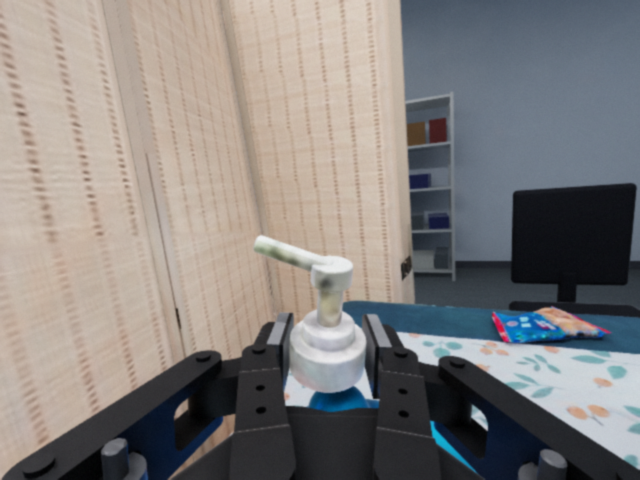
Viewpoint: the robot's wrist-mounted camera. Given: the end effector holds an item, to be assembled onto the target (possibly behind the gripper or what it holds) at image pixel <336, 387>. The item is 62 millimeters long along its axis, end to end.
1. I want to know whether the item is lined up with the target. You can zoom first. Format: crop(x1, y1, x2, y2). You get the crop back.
crop(250, 270, 420, 440)
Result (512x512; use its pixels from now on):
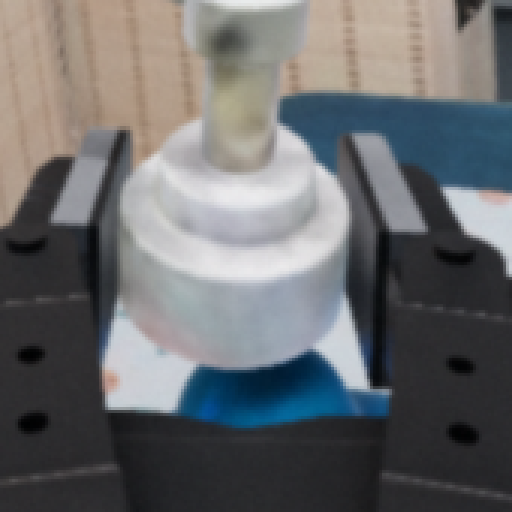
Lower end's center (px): [230, 284]
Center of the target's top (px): [259, 353]
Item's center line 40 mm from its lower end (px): [243, 61]
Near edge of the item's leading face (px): [234, 373]
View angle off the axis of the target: 54°
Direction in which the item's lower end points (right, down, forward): [-0.04, 0.94, 0.32]
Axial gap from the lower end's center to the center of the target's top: 8.6 mm
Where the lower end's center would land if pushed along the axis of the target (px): [234, 332]
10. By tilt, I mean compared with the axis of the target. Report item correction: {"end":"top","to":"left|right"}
{"end":"top","to":"left"}
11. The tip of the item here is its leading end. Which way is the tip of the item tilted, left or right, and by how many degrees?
Left, 7 degrees
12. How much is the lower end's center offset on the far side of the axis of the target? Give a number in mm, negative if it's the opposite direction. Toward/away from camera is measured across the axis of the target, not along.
5.8
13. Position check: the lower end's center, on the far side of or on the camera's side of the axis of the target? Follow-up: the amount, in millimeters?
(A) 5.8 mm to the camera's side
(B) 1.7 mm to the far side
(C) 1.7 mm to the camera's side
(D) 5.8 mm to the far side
D
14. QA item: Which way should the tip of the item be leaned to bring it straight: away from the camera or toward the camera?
The tip should be leaned 9° toward the camera.
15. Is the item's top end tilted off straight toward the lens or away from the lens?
Toward the lens, 9 degrees.
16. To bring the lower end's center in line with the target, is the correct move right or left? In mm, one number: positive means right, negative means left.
3.6
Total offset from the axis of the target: 6.8 mm
